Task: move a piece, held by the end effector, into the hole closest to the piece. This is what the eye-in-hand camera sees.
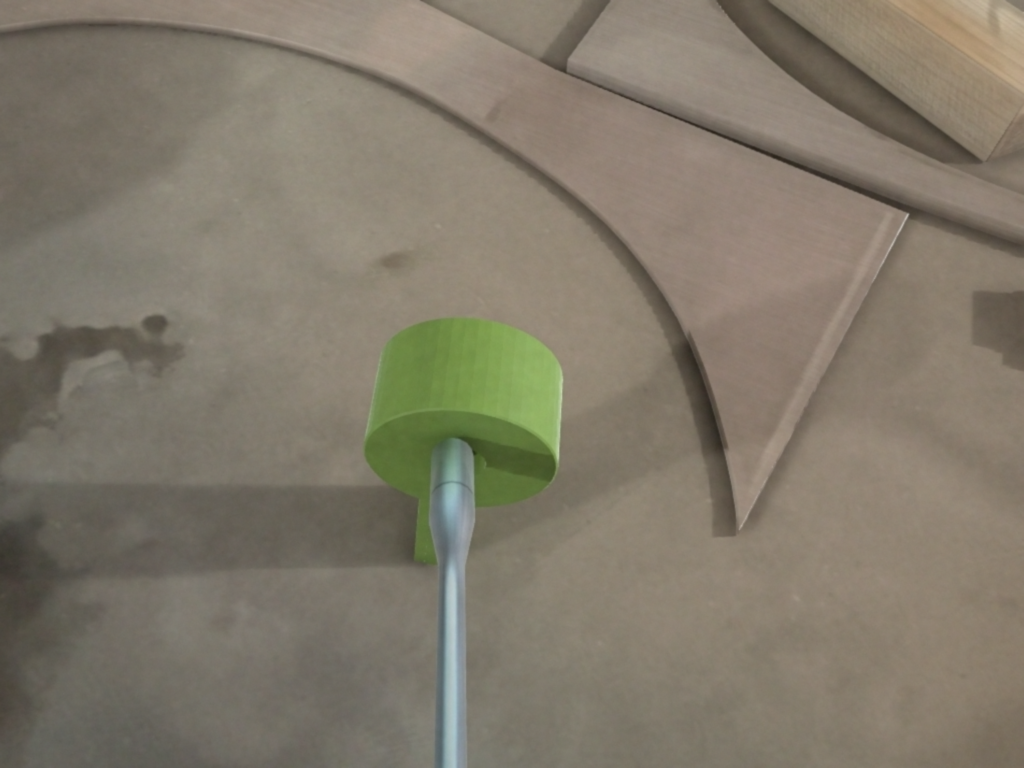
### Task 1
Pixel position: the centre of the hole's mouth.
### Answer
(460, 462)
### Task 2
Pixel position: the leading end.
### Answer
(452, 456)
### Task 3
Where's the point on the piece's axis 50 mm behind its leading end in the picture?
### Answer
(451, 575)
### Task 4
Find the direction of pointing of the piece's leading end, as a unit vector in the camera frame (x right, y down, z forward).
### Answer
[-0.04, -0.58, 0.81]
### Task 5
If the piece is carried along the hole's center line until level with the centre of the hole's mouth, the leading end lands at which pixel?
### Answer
(454, 443)
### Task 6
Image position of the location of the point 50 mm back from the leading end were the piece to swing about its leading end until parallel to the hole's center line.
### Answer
(433, 608)
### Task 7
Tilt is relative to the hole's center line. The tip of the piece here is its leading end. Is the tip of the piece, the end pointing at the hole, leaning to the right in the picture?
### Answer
No
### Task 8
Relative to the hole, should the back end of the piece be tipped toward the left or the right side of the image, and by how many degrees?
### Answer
Toward the left side, 4 degrees
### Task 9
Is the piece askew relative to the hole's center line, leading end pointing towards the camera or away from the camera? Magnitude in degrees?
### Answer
Away, 20°
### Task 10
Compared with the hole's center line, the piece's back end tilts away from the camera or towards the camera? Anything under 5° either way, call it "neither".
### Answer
Towards
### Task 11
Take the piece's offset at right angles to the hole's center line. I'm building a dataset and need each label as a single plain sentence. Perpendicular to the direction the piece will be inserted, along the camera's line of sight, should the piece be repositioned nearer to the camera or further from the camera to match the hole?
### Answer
It should be repositioned further from the camera.
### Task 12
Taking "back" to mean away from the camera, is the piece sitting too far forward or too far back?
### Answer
too far forward
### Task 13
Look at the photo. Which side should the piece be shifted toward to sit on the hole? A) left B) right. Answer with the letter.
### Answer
B
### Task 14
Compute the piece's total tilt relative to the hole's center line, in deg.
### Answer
21°
